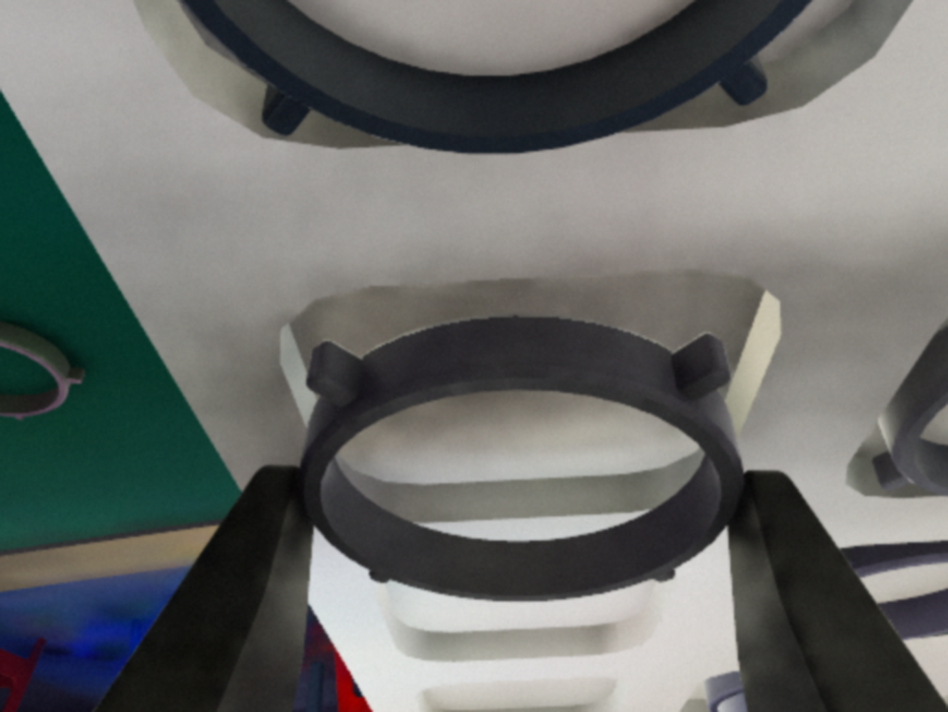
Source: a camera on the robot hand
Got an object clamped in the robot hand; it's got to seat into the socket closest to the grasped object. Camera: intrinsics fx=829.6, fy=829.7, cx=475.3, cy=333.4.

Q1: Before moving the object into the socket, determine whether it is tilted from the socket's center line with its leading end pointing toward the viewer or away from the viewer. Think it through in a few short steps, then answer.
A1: If it were straight, the object would be seen about 61° from end-on
It's seen about 56° from end-on
Its tail end leans 61 - 56 = 5° toward the viewer, so its leading end points away from the viewer
=> away
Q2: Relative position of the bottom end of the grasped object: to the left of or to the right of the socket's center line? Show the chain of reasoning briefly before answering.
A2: Leading end at (517, 451), socket at (527, 422)
Gap along the axis ≈ 5.5 mm
Pushed straight in, it lands at (514, 409)
Its miss has a component of 12.1 px to the left
Scale that way ≈ 8.57 px/mm
Offset = 12.1 / 8.57 = 1.4 mm
=> left
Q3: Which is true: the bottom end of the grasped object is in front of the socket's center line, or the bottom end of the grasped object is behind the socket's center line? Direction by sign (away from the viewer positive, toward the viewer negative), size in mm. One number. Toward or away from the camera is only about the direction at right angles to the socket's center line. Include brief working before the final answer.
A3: Leading end at (517, 451), socket at (527, 422)
Gap along the axis ≈ 5.5 mm
Pushed straight in, it lands at (514, 409)
Its miss has a component of 13.6 px toward the viewer
Scale that way ≈ 4.52 px/mm
Offset = 13.6 / 4.52 = 3.0 mm
=> -3.0
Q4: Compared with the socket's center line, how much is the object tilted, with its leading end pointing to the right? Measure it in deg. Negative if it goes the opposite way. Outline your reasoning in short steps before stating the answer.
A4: Leading end at (517, 451)
10 mm back along its center line: (519, 532)
If it were straight, that would be at (524, 535)
The difference has a component of 4.9 px to the left
At about 9.64 px/mm, that's 4.9 / 9.64 = 0.5 mm
Its tail end leans asin(0.5 / 10) = 3° that way, so its leading end points to the right
=> 3
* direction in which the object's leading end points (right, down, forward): [0.02, -0.75, 0.67]
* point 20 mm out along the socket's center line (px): (542, 587)
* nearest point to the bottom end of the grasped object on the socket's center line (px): (531, 463)
